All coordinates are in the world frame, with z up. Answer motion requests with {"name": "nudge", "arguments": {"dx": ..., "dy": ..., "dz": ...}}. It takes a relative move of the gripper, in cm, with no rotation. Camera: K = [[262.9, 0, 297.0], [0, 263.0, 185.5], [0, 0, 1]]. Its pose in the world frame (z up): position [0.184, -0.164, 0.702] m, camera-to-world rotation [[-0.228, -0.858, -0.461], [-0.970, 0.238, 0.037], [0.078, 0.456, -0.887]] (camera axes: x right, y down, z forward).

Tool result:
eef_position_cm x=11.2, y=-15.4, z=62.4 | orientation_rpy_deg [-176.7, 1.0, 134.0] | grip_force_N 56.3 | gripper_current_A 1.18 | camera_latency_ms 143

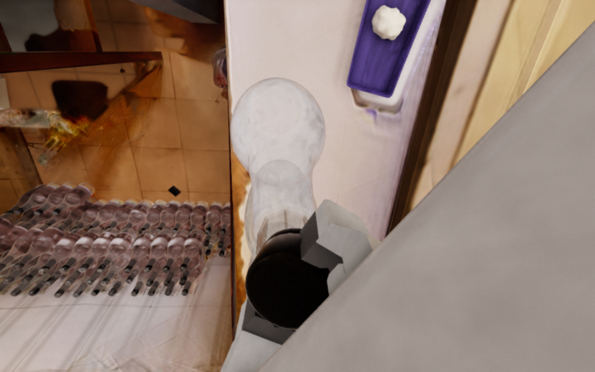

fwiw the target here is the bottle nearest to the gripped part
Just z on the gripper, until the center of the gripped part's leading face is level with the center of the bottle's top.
{"name": "nudge", "arguments": {"dx": 0.0, "dy": 0.0, "dz": -0.7}}
